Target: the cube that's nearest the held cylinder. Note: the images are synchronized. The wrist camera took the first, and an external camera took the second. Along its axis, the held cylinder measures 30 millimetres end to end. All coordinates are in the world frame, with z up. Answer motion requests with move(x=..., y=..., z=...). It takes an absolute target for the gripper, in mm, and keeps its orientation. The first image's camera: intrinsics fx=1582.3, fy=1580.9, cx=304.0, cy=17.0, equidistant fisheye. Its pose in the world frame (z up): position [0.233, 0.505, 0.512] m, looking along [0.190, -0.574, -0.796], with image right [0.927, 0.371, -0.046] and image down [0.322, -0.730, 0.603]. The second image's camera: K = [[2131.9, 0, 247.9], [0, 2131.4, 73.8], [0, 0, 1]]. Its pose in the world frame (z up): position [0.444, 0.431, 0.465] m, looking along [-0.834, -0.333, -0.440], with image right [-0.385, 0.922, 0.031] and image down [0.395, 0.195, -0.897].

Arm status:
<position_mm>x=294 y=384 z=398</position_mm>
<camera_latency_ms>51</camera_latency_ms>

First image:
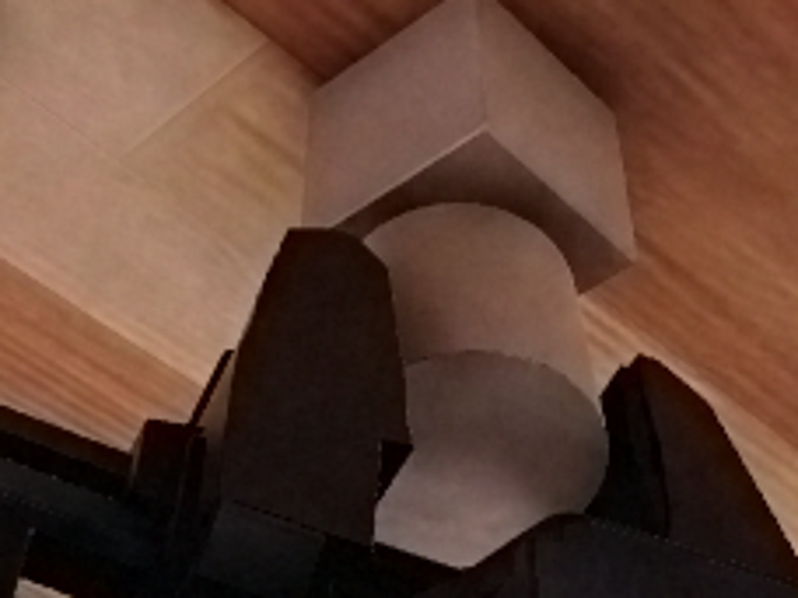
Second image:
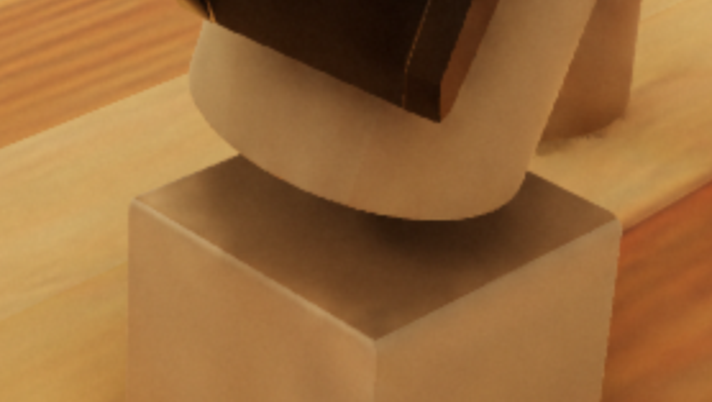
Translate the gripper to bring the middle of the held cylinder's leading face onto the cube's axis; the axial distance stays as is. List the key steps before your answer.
Now at x=294 y=384 z=398
Move by x=1 y=3 z=0
x: 294 + 1 = 295
y: 384 + 3 = 387
z: 398 + 0 = 398
Final answer: move(x=295, y=387, z=398)
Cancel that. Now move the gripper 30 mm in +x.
move(x=324, y=384, z=398)
